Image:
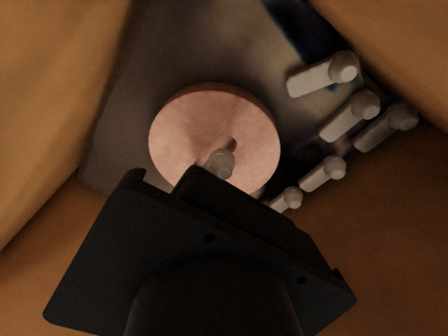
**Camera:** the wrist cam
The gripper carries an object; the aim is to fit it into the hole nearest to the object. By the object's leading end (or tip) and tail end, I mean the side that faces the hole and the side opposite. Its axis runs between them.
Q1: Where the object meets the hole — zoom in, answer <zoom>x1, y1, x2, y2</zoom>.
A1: <zoom>160, 110, 260, 210</zoom>
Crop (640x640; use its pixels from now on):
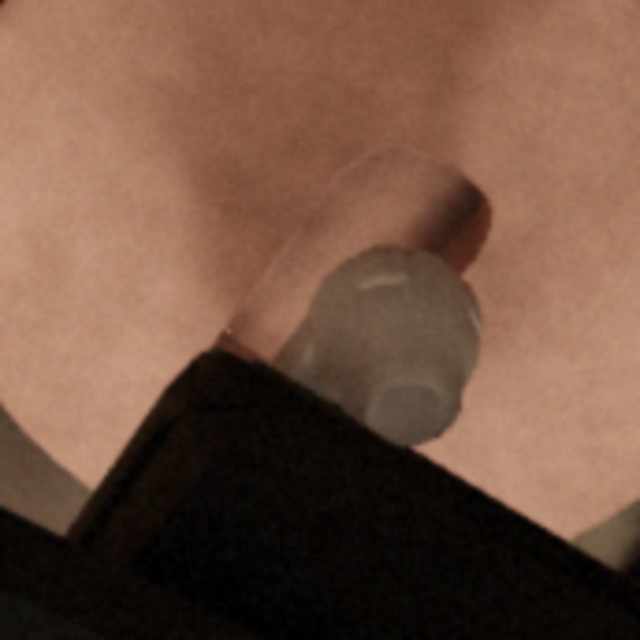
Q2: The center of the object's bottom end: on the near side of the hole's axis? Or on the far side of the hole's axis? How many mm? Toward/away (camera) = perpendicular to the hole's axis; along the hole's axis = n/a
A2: Far side, 0.1 mm
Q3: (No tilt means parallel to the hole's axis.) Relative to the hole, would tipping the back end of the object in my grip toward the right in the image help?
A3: No
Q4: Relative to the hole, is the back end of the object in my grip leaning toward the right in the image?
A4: Yes
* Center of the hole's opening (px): [343, 293]
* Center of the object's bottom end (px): [325, 386]
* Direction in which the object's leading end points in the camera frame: [-0.11, -0.64, 0.76]
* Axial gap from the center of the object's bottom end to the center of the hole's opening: 19.2 mm
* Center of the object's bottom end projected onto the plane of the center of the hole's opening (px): [341, 293]
